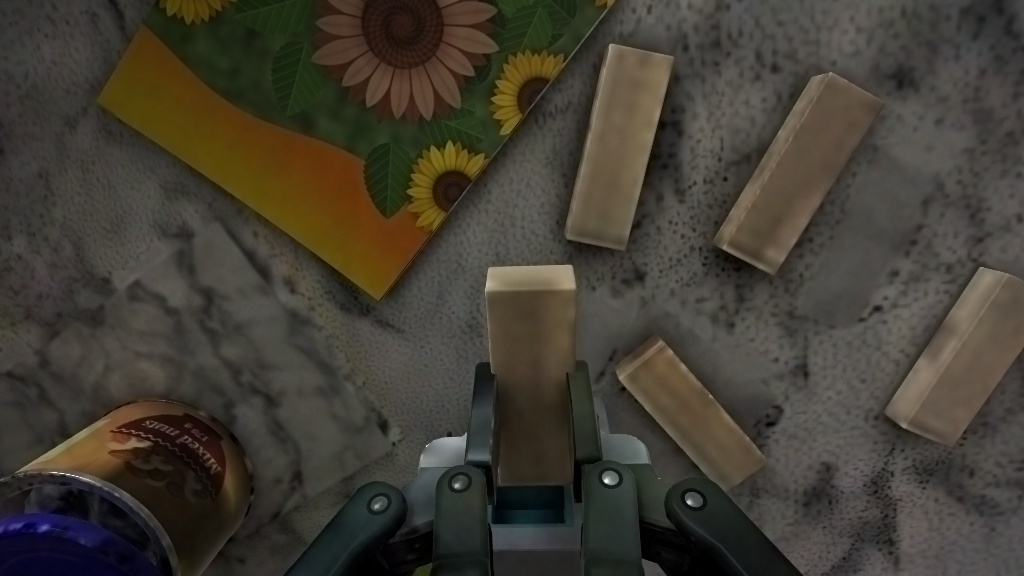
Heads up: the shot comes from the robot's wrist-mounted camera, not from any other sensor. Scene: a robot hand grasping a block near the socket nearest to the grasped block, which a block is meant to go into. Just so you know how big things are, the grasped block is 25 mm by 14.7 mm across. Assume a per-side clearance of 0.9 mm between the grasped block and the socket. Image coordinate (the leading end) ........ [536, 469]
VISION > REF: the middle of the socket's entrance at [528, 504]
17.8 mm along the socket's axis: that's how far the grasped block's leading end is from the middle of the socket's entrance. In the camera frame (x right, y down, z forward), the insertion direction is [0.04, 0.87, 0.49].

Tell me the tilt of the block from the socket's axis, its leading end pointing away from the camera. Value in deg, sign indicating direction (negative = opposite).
-1

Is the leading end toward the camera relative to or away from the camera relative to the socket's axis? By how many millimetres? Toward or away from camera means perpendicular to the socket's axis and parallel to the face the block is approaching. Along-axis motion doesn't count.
Toward, 0.2 mm

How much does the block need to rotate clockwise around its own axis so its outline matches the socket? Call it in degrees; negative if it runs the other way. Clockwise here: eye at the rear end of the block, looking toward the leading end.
0

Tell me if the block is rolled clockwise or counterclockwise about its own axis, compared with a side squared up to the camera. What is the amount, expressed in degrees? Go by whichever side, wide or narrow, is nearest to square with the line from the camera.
0 deg

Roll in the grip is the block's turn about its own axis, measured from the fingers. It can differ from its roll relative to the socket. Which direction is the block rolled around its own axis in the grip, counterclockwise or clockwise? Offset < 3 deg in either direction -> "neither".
neither
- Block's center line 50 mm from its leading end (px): [532, 350]
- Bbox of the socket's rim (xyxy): [490, 485, 567, 524]
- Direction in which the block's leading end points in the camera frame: [0.04, 0.88, 0.47]
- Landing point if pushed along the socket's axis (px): [536, 504]
